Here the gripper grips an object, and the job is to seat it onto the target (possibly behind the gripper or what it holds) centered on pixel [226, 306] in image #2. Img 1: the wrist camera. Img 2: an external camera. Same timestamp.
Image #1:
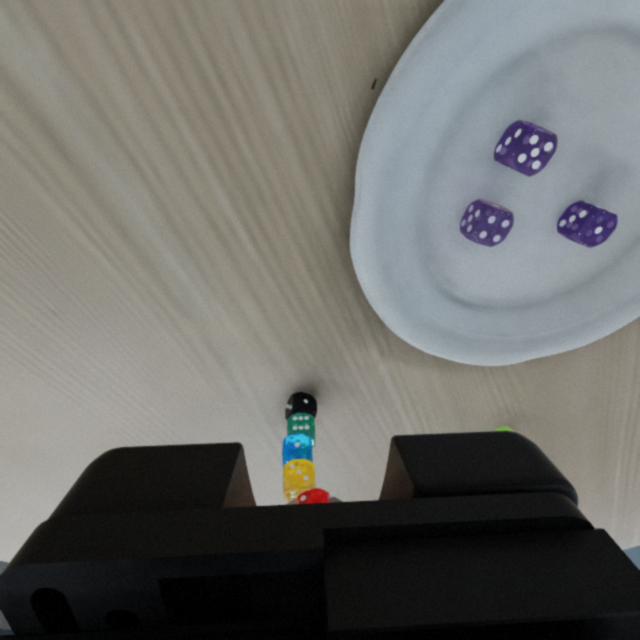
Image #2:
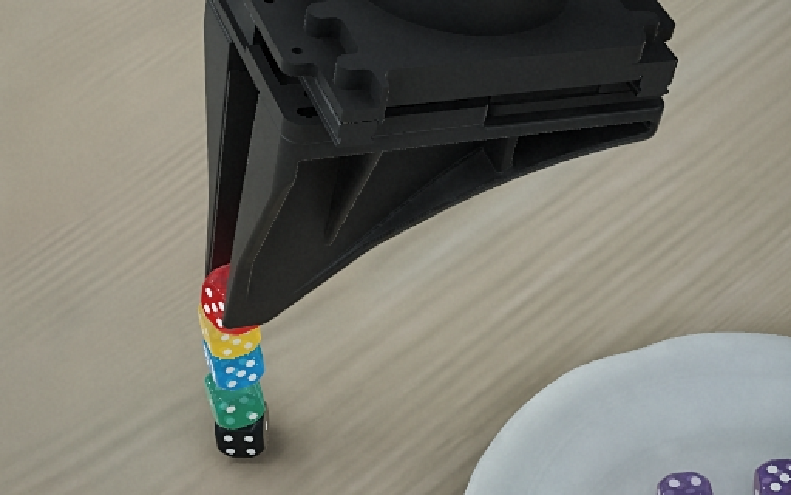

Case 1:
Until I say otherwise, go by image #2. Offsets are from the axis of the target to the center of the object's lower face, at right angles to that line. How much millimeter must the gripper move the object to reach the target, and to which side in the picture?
1.5 mm to the left
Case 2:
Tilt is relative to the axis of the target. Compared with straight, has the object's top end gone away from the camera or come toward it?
Away
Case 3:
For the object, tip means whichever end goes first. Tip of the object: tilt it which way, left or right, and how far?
12° to the right
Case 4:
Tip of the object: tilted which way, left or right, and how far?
12° to the left
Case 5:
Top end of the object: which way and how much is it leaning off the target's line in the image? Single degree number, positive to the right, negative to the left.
12°
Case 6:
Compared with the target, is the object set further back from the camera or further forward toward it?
Further forward
